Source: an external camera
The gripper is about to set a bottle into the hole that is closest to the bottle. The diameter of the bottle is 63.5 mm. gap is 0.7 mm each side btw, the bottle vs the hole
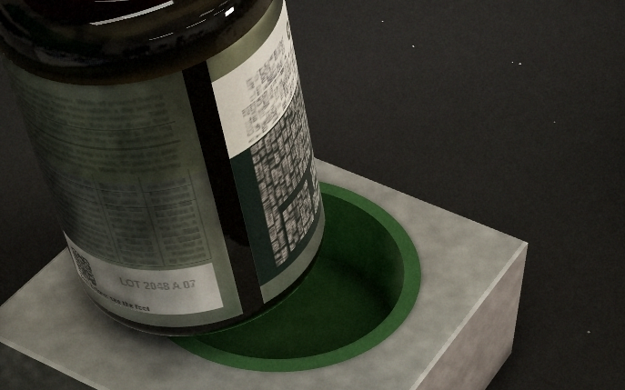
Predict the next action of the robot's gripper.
Swing the bottle's back end 9° to the right and 3° away from the viewer, pivoting on its lower end. Shift the bottle 19 mm to the right and 1 mm toward the viewer. Then slide it straight in.
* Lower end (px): [203, 249]
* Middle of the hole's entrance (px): [277, 267]
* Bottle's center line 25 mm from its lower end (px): [184, 177]
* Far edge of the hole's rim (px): [274, 186]
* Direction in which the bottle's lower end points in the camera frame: [0.12, 0.71, 0.69]
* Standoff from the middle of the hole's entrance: 5 mm
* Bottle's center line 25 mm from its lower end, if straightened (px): [201, 173]
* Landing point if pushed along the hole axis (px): [204, 265]
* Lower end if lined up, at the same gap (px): [277, 252]
